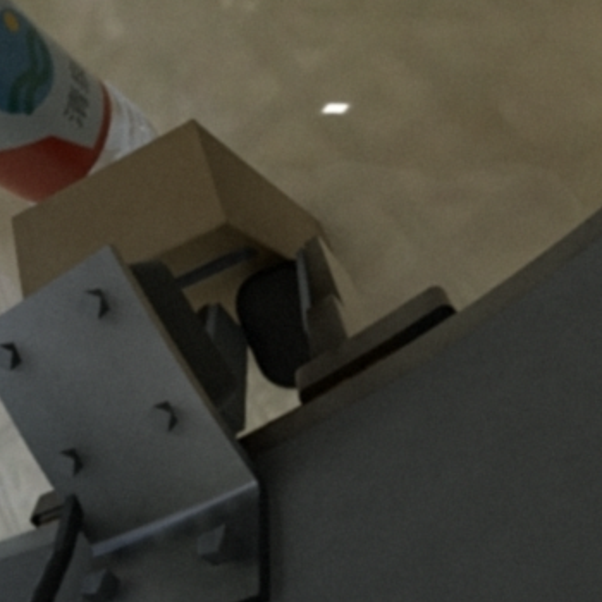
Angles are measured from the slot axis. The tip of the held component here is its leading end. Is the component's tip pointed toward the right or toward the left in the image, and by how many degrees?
Toward the left, 3°
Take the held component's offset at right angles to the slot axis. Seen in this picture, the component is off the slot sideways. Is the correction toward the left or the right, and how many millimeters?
Toward the left, 18.7 mm
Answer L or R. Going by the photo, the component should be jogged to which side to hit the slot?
L
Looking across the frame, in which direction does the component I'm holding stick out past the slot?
To the right.
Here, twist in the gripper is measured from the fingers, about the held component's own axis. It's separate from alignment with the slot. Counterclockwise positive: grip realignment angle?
+12°
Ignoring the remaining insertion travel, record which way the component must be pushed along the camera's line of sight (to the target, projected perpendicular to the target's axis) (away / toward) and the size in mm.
Toward, 10.7 mm
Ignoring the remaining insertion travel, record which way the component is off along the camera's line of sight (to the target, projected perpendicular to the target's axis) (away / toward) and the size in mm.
Away, 10.7 mm
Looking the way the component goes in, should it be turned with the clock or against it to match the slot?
Against it
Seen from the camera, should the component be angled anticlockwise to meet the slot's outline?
Yes
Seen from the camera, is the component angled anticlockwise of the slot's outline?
No
